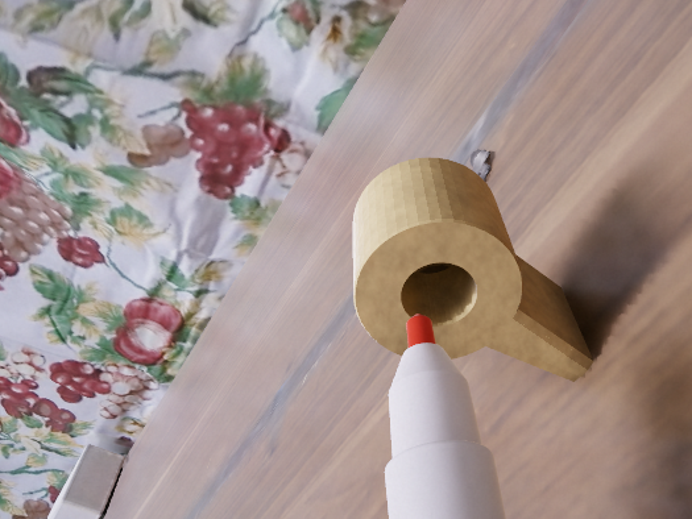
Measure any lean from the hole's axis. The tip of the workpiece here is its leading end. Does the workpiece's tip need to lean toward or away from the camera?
It needs to lean away from the camera.
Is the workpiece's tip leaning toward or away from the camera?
It's leaning toward the camera.
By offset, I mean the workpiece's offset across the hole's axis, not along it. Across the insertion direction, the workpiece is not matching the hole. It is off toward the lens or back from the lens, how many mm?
Toward the lens, 4 mm.
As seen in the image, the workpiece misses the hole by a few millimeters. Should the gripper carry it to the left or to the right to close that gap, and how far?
To the right, 4 mm
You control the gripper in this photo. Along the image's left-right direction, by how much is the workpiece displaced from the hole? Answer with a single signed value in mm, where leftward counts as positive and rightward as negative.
+4 mm
